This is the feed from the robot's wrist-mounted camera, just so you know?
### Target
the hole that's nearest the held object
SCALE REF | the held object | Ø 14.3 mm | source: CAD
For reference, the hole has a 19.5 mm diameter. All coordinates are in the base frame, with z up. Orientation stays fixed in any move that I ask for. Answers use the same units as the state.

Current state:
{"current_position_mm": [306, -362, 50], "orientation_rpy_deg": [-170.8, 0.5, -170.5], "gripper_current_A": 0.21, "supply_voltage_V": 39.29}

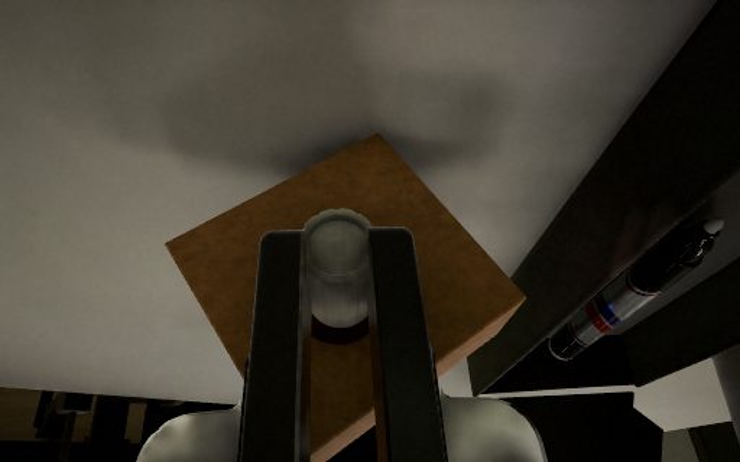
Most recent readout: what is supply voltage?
39.29 V
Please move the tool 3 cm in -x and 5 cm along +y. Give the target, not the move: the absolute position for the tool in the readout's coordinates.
[276, -312, 50]
